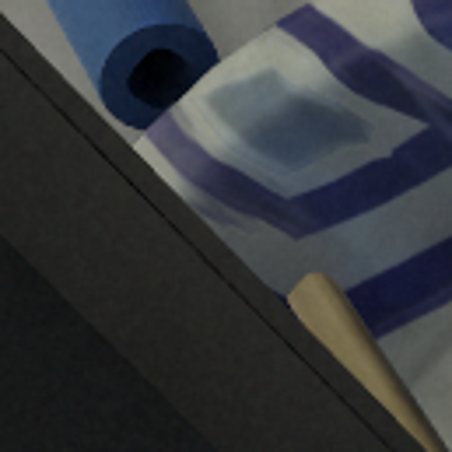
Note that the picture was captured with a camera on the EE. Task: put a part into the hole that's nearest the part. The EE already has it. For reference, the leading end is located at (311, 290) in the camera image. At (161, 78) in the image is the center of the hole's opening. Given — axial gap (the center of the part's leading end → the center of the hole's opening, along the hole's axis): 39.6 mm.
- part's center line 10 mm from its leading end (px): (353, 354)
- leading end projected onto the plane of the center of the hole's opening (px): (177, 64)
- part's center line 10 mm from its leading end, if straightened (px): (349, 353)
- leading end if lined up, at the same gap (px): (294, 305)

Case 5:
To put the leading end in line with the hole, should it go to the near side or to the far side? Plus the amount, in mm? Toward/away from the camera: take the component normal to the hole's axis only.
1 mm to the far side

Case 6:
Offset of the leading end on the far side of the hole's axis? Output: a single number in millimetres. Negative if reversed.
-1

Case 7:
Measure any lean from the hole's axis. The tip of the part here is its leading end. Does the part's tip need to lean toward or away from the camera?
It needs to lean away from the camera.

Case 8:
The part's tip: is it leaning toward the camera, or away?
toward
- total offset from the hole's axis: 3 mm
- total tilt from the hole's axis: 3.7°
